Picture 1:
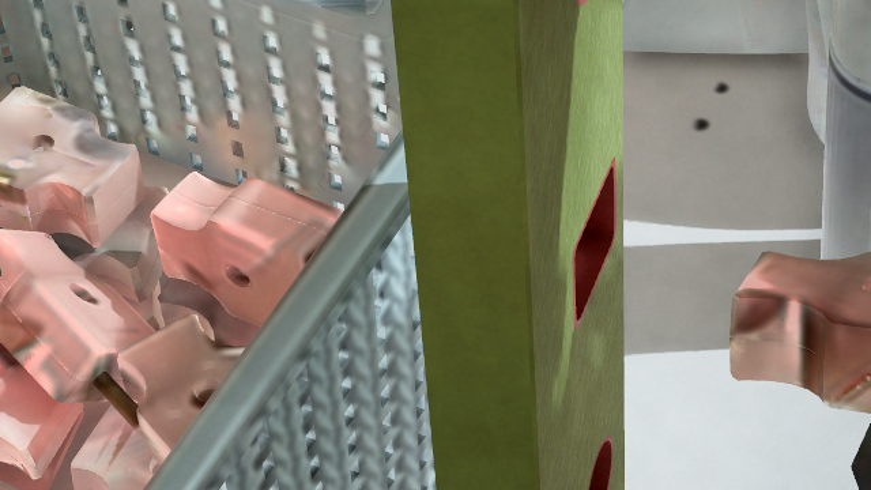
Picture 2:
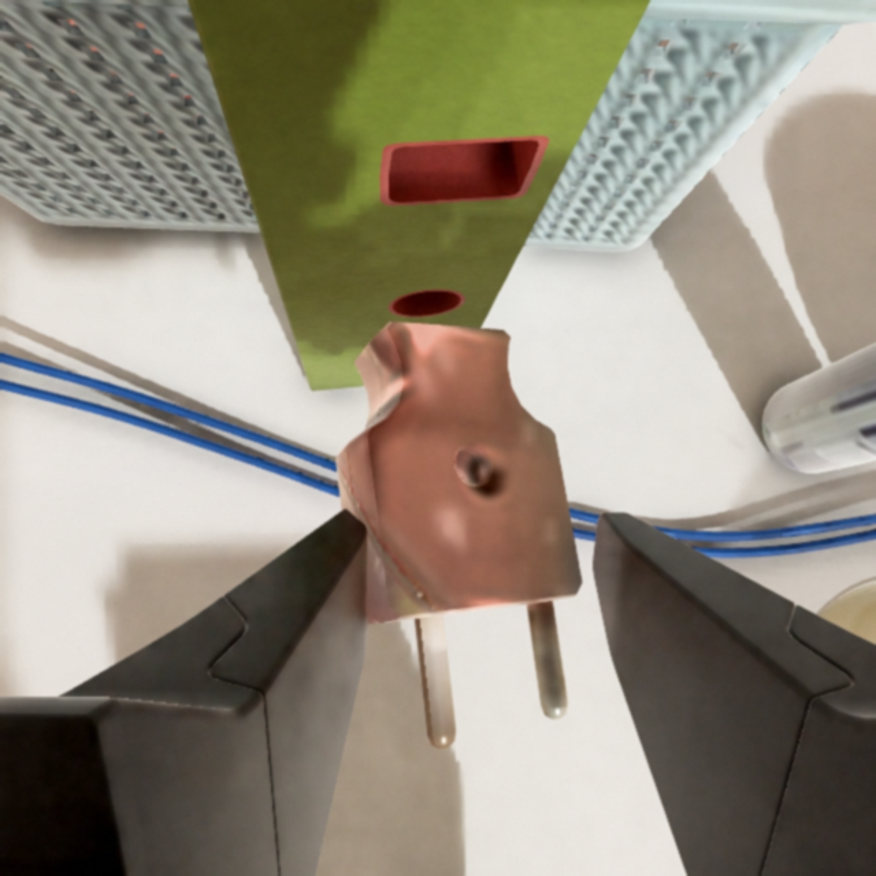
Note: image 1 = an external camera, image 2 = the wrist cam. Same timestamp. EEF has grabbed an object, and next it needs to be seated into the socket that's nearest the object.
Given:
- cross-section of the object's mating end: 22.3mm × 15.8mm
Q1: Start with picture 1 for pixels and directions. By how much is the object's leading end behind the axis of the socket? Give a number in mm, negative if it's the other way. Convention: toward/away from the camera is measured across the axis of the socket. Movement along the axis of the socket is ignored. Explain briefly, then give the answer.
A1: Picture 1: leading end at [744, 313], socket at [595, 244]
Picture 2: leading end at [430, 341], socket at [460, 173]
Let g be the gap along the axis, d the offset away from picture 1's camera, and s the offset downward in picture 1
s ≈ 6.8 mm
In picture 1 it looks 26.0 mm out along the axis: 0.98 g + 0.21 d = 26.0
In picture 2 it looks -8.4 mm across the axis (right is positive): 0.56 d - 0.83 s = -8.4
Solving: g = 27.6 mm, d = -4.9 mm
Answer: -4.9

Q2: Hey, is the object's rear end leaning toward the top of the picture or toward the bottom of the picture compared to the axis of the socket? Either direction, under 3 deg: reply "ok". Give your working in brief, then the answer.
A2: Leading end at [744, 313]
20 mm back along its center line: [866, 325]
If it were straight, that would be at [866, 336]
The difference has a component of 11.7 px toward the top of the picture
At about 6.22 px/mm, that's 11.7 / 6.22 = 1.9 mm
Its rear end leans asin(1.9 / 20) = 5° that way, so its leading end points toward the bottom of the picture
Answer: up

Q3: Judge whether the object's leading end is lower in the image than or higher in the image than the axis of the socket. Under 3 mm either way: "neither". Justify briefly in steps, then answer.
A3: Leading end at [744, 313], socket at [595, 244]
Gap along the axis ≈ 27.7 mm
Pushed straight in, it lands at [581, 282]
Its miss has a component of 40.6 px toward the bottom of the picture
Scale that way ≈ 5.93 px/mm
Offset = 40.6 / 5.93 = 6.8 mm
Answer: lower

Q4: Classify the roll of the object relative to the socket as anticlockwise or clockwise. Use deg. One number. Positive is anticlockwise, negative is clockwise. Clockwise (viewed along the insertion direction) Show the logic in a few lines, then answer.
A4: Across its leading end, its midline runs from [743, 271] to [744, 355]
Matched to the socket, that would run from [739, 279] to [748, 347]
So it's rolled about 20° clockwise
Answer: -20

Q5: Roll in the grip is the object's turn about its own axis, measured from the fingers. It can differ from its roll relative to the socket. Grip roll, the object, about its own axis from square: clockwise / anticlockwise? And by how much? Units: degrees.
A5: clockwise, 23 deg

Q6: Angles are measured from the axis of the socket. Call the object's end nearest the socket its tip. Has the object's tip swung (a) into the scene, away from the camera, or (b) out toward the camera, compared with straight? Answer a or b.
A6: a

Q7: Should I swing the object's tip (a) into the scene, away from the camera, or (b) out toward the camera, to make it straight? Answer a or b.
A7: b

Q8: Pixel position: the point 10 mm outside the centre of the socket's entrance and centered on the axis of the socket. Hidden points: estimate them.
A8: [652, 254]

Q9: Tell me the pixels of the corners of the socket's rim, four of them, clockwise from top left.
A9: [613, 161], [614, 236], [576, 328], [574, 252]

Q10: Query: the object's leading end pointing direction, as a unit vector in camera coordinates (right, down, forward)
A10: [-0.93, -0.08, 0.36]

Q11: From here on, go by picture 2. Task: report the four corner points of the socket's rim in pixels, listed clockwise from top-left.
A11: [390, 147], [542, 139], [518, 195], [386, 203]

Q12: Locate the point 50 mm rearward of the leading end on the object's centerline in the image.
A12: [478, 665]

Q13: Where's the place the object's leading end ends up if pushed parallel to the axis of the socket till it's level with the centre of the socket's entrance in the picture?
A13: [410, 181]

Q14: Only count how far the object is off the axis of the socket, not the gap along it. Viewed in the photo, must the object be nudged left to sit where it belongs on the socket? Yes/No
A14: No
